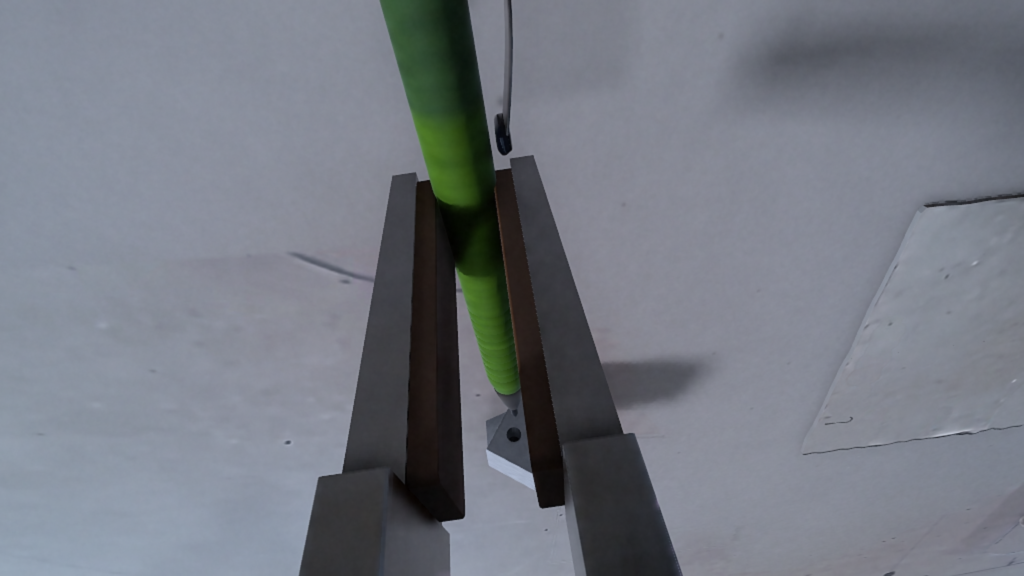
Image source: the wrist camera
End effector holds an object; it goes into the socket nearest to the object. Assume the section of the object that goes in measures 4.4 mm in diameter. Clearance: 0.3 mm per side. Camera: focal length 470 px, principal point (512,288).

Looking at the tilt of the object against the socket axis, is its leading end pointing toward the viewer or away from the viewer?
toward
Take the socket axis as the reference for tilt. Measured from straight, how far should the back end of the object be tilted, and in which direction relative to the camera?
4°, toward the camera
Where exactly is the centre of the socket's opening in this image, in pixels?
(513,434)
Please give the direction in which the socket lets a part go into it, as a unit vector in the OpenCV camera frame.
[0.01, 0.56, 0.83]
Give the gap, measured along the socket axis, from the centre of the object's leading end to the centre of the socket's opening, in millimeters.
25.4 mm
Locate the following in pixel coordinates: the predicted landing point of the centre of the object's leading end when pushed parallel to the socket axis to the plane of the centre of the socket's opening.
(515,441)
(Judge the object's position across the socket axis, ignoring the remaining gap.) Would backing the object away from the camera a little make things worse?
No
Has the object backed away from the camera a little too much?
No
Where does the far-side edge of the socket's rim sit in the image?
(513,427)
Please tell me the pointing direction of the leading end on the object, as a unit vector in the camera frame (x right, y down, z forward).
[0.09, 0.62, 0.78]
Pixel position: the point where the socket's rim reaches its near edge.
(513,442)
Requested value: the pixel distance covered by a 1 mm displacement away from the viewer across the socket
2.9
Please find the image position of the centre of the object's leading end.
(515,416)
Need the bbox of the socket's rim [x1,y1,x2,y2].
[506, 427, 521, 442]
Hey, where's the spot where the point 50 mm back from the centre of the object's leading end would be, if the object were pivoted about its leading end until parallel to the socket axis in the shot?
(515,335)
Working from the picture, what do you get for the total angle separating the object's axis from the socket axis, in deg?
6 deg
